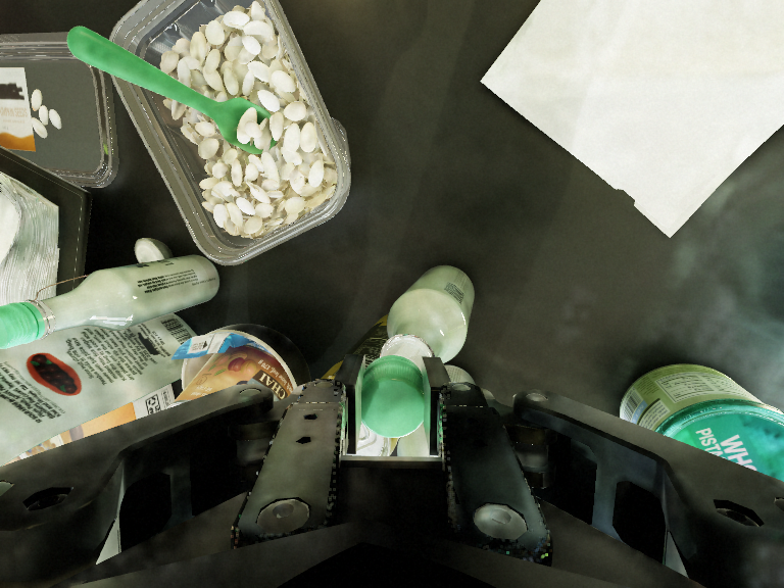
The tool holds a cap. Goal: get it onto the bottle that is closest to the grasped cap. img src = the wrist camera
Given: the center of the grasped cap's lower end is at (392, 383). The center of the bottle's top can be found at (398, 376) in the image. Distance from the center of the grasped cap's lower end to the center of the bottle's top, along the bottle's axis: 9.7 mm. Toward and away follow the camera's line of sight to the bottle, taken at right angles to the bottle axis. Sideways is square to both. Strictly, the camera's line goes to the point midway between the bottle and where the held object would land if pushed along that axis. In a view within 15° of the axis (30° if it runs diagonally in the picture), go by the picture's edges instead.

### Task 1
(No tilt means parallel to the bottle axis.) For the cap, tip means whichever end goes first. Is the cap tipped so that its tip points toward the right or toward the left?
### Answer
Its tip points toward the left.
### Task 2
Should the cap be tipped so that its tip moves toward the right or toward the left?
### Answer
Its tip should move toward the right.
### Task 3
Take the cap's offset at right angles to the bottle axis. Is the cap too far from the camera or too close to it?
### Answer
Too close to the camera, by 1.5 mm.
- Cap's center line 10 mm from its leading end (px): (392, 396)
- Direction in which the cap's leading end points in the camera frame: [0.01, -0.26, 0.97]
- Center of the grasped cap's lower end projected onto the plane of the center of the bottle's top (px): (398, 373)
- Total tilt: 14 degrees
